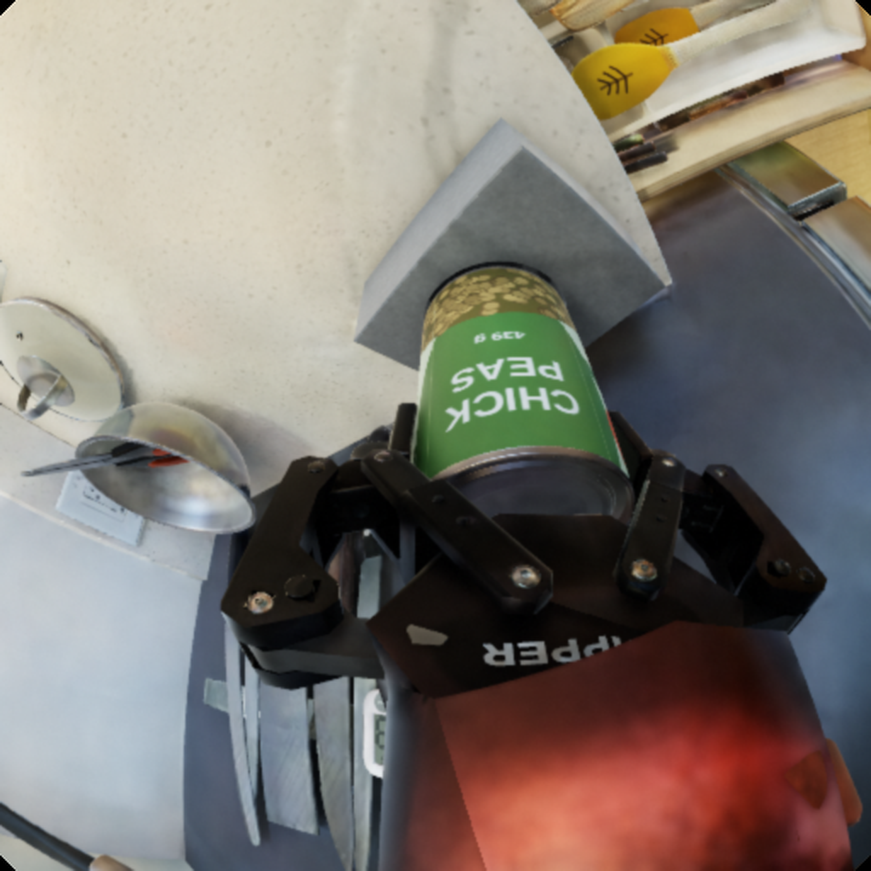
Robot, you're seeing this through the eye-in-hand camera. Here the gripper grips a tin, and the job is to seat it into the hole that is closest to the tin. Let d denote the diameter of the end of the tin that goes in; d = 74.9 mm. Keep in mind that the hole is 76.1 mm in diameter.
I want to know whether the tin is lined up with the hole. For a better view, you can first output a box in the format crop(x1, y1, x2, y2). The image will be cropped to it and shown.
crop(290, 170, 750, 630)
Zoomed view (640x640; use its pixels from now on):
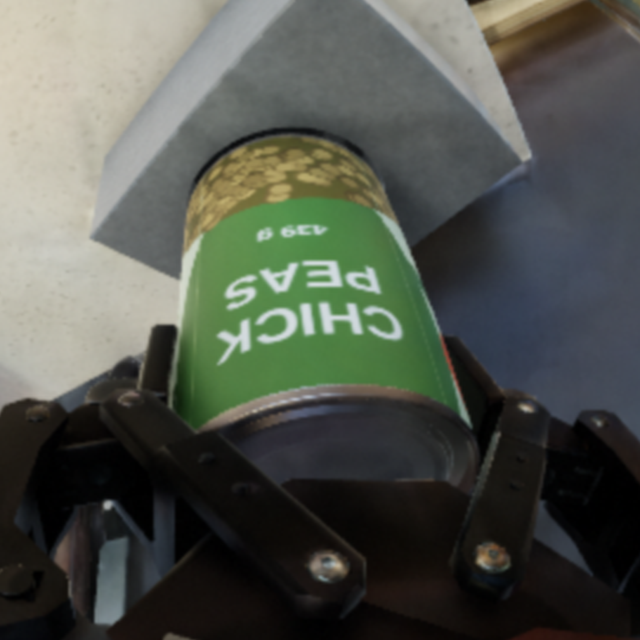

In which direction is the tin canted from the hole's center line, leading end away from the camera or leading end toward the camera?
away

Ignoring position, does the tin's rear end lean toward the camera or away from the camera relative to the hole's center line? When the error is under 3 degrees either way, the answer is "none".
toward

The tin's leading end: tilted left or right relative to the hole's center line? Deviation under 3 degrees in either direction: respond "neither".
neither

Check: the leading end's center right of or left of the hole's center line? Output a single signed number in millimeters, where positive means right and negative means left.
0
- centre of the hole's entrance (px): (287, 212)
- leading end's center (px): (288, 225)
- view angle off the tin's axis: 34.1 degrees
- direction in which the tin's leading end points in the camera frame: [0.02, -0.74, 0.67]
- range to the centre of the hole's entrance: 22.1 cm
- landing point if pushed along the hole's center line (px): (286, 212)
